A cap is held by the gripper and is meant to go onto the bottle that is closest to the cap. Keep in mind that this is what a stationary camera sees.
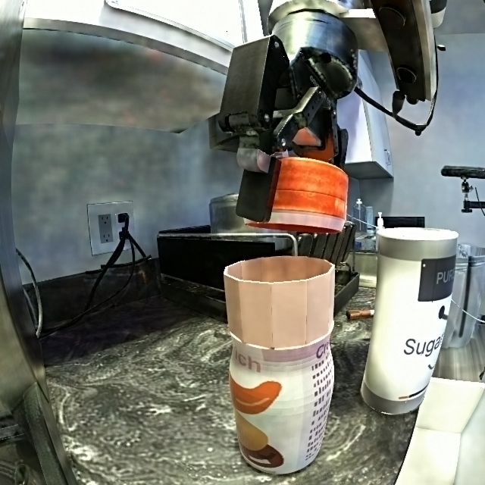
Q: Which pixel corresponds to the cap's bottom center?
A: (293, 228)
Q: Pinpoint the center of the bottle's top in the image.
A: (279, 266)
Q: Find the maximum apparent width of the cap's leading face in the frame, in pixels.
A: 98
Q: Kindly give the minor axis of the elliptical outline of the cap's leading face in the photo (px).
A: 7
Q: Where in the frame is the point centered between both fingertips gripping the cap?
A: (281, 236)
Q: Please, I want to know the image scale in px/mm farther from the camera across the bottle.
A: 0.4
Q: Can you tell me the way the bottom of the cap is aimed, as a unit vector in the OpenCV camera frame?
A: [-0.08, 1.00, 0.01]
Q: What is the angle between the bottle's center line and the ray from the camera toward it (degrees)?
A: 76.5
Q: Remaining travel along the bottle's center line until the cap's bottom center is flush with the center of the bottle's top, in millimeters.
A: 20 mm
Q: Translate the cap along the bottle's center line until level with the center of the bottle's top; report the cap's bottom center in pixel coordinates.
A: (294, 256)
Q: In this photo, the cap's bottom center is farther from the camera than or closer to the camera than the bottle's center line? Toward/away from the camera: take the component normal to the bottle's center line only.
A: farther
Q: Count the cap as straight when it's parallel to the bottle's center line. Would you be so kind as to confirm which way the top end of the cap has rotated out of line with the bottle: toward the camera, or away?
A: Away
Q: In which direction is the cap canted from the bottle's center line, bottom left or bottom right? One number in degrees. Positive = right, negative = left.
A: -7.3
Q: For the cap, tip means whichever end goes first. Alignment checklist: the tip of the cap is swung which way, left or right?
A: left
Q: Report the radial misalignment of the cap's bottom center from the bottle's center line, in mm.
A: 30
